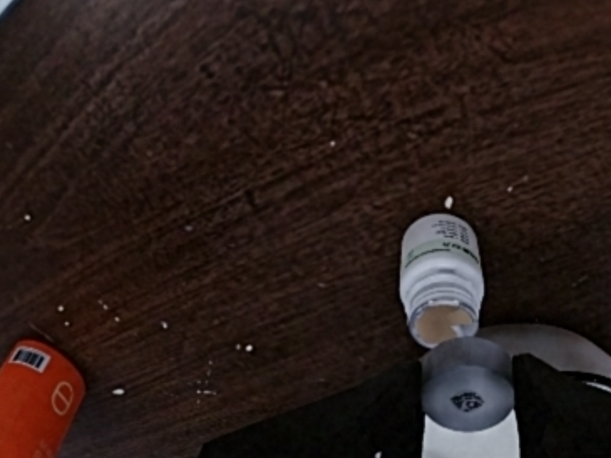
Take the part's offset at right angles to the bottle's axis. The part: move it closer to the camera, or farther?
Farther
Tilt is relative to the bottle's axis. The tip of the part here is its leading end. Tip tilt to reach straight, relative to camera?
7° toward the camera.
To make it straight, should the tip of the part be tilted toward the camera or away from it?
The tip should be tilted 7° toward the camera.
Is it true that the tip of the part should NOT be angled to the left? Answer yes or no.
no
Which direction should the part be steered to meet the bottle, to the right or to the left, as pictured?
It should be steered to the left.
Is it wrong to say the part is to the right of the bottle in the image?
No
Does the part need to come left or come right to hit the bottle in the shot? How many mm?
Left, 6 mm
